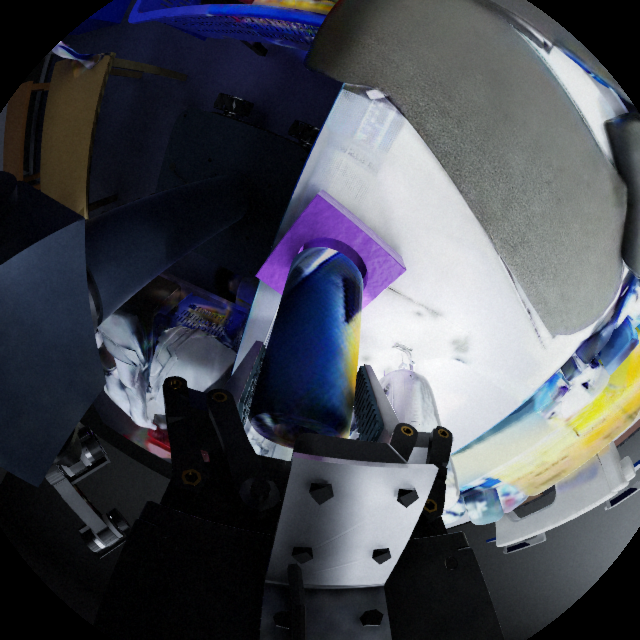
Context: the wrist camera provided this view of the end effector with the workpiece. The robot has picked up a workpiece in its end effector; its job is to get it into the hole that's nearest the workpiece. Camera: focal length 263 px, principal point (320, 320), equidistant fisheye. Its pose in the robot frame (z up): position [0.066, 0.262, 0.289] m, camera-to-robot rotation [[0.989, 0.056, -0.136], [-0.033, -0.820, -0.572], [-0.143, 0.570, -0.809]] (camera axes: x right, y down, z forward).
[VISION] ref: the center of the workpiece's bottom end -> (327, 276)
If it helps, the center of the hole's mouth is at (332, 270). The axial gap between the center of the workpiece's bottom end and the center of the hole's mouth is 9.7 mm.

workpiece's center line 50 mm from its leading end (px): (324, 305)
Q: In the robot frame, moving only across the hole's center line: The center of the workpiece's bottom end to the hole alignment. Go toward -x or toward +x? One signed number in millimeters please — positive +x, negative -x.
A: 4.2
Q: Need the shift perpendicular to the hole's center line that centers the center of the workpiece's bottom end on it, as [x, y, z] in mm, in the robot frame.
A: [4.2, 3.3, 0.0]
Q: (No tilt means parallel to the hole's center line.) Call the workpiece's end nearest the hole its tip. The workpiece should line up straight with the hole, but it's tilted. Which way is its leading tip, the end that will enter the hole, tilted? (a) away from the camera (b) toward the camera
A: b
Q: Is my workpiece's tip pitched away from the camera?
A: No.
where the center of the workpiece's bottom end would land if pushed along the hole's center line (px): (328, 272)
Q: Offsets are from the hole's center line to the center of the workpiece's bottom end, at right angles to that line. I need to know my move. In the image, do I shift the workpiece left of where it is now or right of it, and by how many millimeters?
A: Right of it, 3.3 mm
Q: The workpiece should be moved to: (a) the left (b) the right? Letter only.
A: b
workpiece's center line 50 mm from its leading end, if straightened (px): (320, 301)
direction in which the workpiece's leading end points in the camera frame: [0.08, -0.63, 0.77]
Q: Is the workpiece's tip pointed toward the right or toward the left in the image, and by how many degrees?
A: Toward the left, 4°
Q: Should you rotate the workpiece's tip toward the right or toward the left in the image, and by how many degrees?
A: Toward the right, 4°
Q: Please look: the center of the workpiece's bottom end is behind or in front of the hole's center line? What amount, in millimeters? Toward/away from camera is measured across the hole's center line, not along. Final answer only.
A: behind, 4.2 mm
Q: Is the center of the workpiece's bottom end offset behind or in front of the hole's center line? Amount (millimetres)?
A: behind, 4.2 mm
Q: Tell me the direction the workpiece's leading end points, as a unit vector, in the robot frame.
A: [-0.06, 0.08, -1.00]
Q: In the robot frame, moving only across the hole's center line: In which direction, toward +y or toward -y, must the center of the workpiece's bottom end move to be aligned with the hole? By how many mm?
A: +y, 3.3 mm
